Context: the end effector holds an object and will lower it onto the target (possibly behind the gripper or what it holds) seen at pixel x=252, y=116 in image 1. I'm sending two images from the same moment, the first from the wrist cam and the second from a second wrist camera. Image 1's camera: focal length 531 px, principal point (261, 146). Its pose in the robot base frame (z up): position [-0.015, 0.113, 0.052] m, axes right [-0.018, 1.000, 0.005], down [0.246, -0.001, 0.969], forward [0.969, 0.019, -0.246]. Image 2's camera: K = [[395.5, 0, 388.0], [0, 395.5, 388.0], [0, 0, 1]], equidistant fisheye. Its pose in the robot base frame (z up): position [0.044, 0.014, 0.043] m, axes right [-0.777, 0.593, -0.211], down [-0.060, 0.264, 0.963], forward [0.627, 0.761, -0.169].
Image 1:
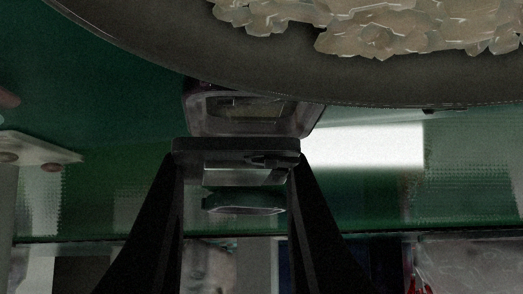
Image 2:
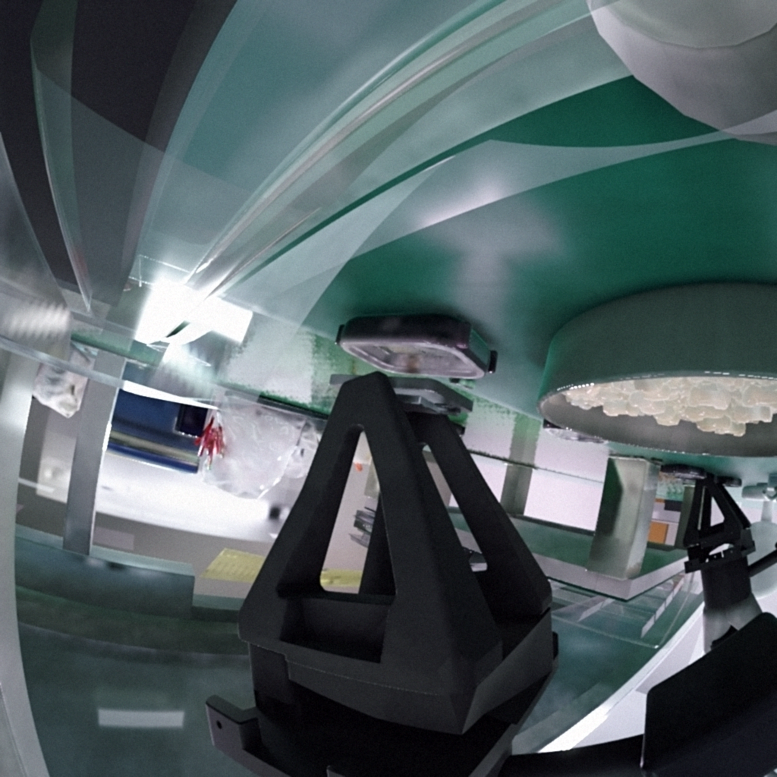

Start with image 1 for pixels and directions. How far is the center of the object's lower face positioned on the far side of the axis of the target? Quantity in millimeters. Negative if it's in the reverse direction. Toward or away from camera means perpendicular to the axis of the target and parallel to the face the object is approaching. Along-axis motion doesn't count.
-1.6
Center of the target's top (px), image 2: (413, 357)
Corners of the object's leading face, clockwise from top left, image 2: (327, 373), (434, 377), (476, 403), (380, 395)
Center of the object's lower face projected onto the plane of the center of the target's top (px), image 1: (235, 114)
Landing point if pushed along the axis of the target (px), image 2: (410, 352)
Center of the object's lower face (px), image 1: (235, 157)
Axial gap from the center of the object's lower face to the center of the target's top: 11.6 mm
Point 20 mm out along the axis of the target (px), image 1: (252, 191)
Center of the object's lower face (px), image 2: (402, 388)

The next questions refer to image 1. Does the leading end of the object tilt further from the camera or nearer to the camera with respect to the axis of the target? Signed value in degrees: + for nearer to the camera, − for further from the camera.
-1
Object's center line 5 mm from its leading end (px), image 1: (235, 177)

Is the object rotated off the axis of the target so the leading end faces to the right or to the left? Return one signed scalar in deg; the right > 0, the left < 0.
-1
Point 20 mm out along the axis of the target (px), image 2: (400, 417)

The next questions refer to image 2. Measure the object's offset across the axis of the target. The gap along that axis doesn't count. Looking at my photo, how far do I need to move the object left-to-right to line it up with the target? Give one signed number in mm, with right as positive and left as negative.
+1.4 mm

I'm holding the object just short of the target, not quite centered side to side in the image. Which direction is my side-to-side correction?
Rightward.

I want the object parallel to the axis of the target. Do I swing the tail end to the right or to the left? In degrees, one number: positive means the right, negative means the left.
-1
